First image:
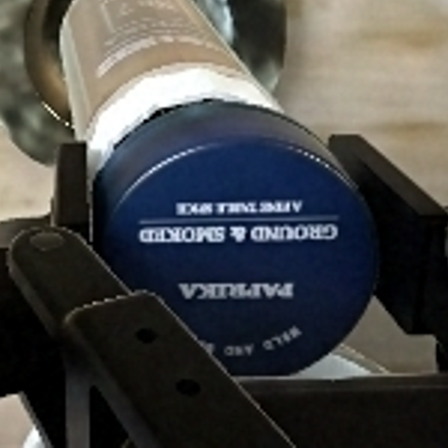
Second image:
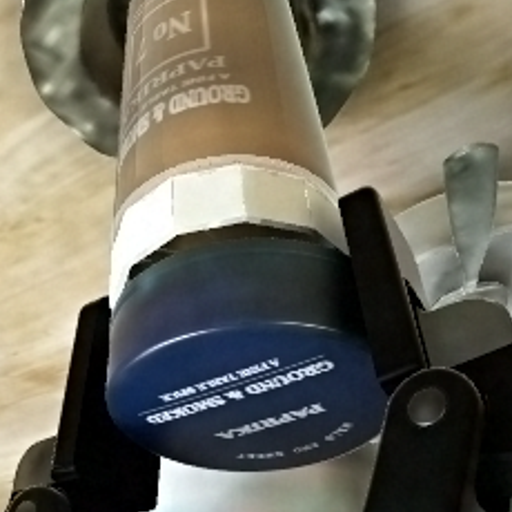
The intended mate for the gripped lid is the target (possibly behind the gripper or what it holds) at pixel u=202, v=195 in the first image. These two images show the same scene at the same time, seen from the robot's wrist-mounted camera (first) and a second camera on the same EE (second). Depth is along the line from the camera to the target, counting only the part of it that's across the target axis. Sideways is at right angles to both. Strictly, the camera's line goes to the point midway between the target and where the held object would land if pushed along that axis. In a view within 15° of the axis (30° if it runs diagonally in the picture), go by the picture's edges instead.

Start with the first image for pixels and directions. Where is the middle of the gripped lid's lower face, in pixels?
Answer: (217, 224)
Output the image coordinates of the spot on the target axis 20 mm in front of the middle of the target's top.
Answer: (229, 251)
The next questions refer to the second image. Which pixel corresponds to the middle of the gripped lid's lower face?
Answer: (254, 334)
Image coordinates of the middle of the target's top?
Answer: (235, 303)
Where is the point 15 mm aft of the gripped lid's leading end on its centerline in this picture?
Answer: (257, 407)
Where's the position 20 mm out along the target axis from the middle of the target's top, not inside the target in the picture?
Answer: (244, 398)
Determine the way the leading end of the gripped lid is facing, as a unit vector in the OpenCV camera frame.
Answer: [0.02, -0.69, 0.73]
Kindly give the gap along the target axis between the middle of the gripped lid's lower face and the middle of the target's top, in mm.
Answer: 5.9 mm
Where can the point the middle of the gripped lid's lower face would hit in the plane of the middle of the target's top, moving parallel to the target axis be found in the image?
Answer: (252, 308)
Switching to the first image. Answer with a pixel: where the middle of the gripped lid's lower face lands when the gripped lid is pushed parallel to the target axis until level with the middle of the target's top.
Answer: (209, 208)
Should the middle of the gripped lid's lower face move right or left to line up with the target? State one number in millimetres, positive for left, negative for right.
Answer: +0.2
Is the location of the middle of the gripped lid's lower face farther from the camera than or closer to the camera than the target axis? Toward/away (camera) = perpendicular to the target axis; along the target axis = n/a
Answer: farther
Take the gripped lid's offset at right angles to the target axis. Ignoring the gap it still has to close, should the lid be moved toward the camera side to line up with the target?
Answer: Yes
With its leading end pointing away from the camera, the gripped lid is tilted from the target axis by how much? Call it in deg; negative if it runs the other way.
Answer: +3
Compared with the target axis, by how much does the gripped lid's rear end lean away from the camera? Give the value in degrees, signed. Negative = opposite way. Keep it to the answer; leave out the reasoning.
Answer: -3
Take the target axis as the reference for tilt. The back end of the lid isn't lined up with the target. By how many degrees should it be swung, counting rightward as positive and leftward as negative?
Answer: +2°
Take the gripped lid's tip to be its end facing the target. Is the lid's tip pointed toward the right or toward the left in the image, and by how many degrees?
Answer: Toward the right, 2°
